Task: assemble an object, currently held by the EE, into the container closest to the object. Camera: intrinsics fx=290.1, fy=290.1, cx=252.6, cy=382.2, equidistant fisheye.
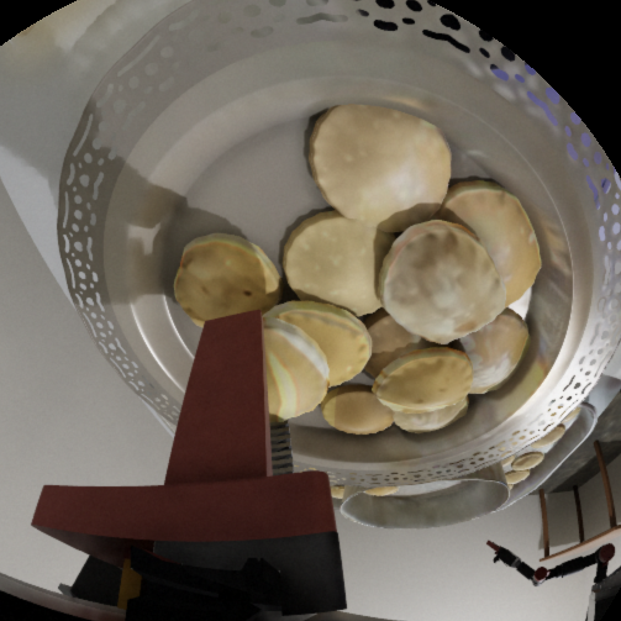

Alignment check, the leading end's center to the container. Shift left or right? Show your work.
Leading end at (267, 376), container at (328, 353)
Gap along the axis ≈ 20.3 mm
Pushed straight in, it lands at (277, 342)
Its miss has a component of 51.7 px left
Scale that way ≈ 2.25 px/mm
Offset = 51.7 / 2.25 = 23.0 mm
Answer: right
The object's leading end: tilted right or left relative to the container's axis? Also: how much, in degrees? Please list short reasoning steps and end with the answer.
Leading end at (267, 376)
10 mm back along its center line: (264, 395)
If it were straight, that would be at (262, 396)
The difference has a component of 2.0 px right
At about 2.62 px/mm, that's 2.0 / 2.62 = 0.8 mm
Its tail end leans asin(0.8 / 10) = 5° that way, so its leading end points left
Answer: left, 5°
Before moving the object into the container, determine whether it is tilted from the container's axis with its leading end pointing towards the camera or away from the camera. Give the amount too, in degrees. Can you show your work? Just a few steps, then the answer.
Leading end at (267, 376)
10 mm back along its center line: (264, 395)
If it were straight, that would be at (262, 396)
The difference has a component of 1.3 px towards the camera
At about 1.54 px/mm, that's 1.3 / 1.54 = 0.8 mm
Its tail end leans asin(0.8 / 10) = 5° that way, so its leading end points away from the camera
Answer: away, 5°
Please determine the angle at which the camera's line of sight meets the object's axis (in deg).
46°
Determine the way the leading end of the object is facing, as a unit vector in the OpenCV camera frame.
[0.18, -0.72, 0.67]
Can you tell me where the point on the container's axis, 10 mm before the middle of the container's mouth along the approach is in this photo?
(326, 370)
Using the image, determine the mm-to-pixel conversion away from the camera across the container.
1.6
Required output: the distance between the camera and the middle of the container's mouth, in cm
13.0 cm
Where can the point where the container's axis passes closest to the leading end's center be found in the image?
(324, 389)
